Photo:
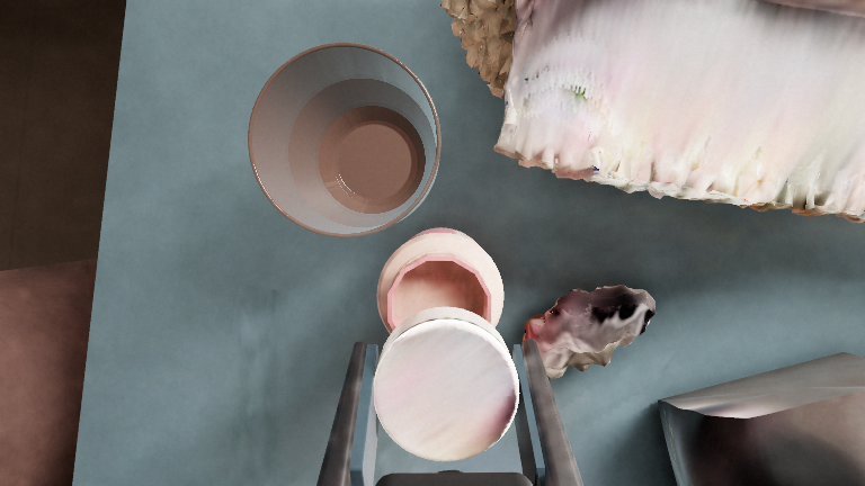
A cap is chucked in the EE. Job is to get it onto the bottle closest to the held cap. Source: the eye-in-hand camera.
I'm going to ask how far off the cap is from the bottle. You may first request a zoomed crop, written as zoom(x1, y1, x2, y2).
zoom(320, 126, 680, 486)
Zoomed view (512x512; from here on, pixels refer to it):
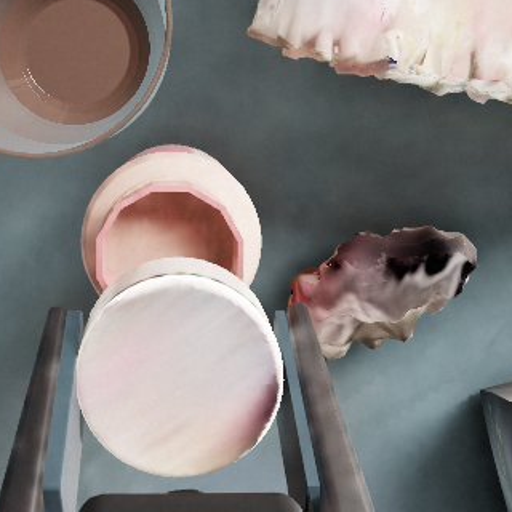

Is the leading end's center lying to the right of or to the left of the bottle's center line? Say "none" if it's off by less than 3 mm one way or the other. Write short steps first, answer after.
Leading end at (177, 346), bottle at (170, 259)
Gap along the axis ≈ 11.2 mm
Pushed straight on, it lands at (177, 333)
Its miss has a component of 7.6 px right
Scale that way ≈ 4.29 px/mm
Offset = 7.6 / 4.29 = 1.8 mm
So: none

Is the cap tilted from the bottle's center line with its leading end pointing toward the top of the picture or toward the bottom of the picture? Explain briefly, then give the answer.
Leading end at (177, 346)
10 mm back along its center line: (178, 364)
If it were straight, that would be at (177, 360)
The difference has a component of 3.3 px toward the bottom of the picture
At about 4.76 px/mm, that's 3.3 / 4.76 = 0.7 mm
Its back end leans asin(0.7 / 10) = 4° that way, so its leading end points toward the top of the picture
So: up

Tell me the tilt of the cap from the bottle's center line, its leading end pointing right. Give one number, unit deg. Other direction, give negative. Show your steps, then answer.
Leading end at (177, 346)
10 mm back along its center line: (178, 364)
If it were straight, that would be at (177, 360)
The difference has a component of 1.1 px right
At about 4.84 px/mm, that's 1.1 / 4.84 = 0.2 mm
Its back end leans asin(0.2 / 10) = 1° that way, so its leading end points left
So: -1

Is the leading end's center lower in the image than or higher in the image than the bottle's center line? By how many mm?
lower, 17.4 mm
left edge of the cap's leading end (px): (84, 346)
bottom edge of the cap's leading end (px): (177, 435)
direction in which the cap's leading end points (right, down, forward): [0.00, -0.13, 0.99]
